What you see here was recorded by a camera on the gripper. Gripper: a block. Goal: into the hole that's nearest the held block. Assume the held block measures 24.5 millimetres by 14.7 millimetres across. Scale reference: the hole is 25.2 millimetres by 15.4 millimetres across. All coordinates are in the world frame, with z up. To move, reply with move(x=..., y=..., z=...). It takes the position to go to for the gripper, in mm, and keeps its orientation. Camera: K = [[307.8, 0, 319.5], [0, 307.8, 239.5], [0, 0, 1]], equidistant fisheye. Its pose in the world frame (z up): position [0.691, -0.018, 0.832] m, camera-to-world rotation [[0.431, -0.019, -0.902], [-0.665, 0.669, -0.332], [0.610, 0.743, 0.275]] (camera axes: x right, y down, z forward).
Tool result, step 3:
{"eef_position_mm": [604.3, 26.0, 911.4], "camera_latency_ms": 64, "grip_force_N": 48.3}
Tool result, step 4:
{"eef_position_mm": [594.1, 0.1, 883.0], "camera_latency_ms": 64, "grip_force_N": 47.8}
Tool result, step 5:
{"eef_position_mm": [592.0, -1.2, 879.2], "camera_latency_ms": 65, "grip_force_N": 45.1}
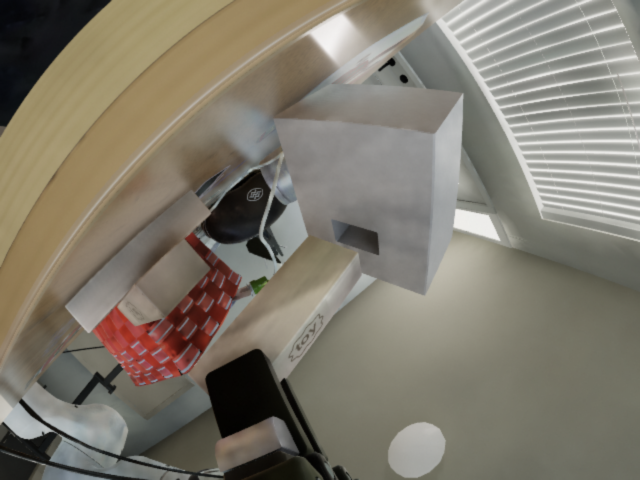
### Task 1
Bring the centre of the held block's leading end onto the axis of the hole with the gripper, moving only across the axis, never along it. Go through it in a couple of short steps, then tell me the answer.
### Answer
Now at [592.0, -1.2, 879.2]
Move by [-7.2, 1.6, 5.7]
x: 592.0 - 7.2 = 584.8
y: -1.2 + 1.6 = 0.4
z: 879.2 + 5.7 = 884.9
Answer: move(x=584.8, y=0.4, z=884.9)
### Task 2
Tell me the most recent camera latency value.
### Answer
65 ms
